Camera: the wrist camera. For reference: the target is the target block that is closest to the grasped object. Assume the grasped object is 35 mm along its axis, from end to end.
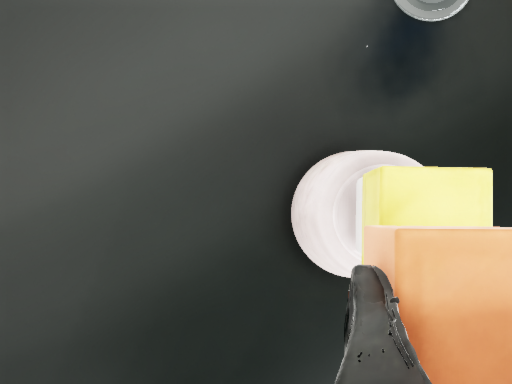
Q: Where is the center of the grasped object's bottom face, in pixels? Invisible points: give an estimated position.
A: (427, 290)
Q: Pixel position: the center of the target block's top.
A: (436, 222)
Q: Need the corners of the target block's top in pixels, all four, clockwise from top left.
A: (379, 165), (494, 167), (494, 281), (378, 278)
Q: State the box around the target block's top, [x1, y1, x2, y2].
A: [378, 165, 494, 281]
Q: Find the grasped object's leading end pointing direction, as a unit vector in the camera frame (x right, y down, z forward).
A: [0.04, 0.05, 1.00]
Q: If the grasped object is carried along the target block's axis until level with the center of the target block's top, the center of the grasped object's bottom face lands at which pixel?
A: (411, 281)
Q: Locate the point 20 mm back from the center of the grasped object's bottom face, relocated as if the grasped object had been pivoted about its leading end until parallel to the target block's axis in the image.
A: (453, 304)
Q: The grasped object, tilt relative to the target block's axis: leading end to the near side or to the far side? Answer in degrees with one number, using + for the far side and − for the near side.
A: -1
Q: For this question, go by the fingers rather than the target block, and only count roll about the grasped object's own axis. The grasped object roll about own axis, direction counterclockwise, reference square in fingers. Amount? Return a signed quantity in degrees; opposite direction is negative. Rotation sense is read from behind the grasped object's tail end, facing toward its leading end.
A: 1
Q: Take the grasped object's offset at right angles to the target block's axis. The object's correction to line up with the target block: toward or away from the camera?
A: Away
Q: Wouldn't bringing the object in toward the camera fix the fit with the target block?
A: No
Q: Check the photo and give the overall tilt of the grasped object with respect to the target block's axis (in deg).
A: 1
